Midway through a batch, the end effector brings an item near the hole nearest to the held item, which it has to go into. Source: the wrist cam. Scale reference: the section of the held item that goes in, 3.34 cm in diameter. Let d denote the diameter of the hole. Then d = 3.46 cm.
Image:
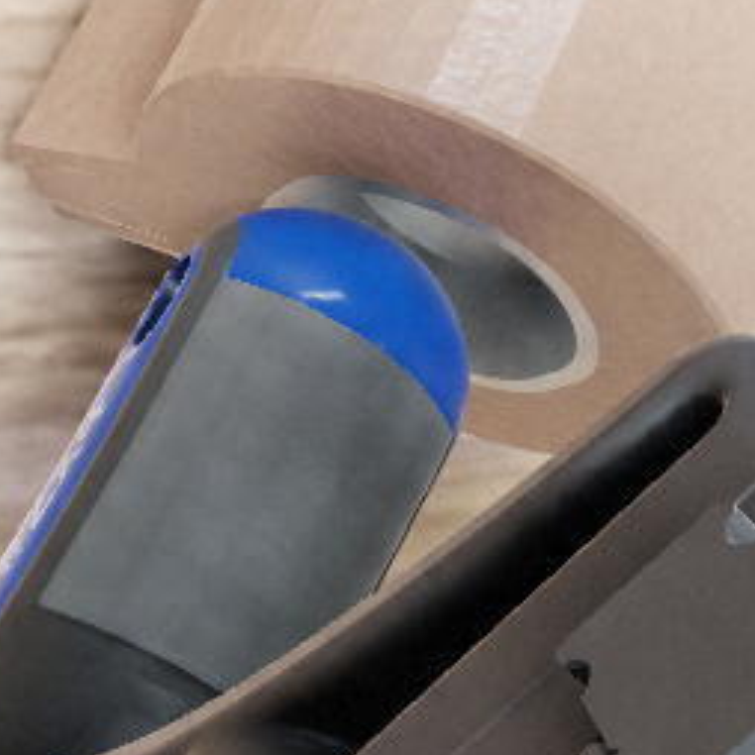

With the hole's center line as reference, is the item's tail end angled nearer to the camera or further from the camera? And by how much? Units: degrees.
0°
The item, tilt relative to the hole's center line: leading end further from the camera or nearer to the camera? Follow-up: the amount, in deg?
0°
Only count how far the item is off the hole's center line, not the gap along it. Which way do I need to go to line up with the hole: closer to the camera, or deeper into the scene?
Deeper into the scene.
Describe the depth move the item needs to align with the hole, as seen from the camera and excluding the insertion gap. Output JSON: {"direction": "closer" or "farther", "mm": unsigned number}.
{"direction": "farther", "mm": 5.8}
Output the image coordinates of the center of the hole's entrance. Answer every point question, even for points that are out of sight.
(428, 290)
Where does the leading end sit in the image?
(369, 250)
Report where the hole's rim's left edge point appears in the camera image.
(283, 218)
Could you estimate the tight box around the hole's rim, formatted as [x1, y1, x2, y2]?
[282, 190, 577, 380]
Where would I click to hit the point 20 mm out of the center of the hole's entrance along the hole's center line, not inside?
(353, 447)
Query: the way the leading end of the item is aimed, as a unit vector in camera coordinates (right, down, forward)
[0.42, -0.85, 0.31]
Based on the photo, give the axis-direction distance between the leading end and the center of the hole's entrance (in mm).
1.6 mm
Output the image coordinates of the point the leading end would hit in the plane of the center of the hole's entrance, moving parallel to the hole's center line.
(376, 238)
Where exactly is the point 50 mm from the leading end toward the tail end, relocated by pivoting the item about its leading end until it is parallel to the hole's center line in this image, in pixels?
(160, 672)
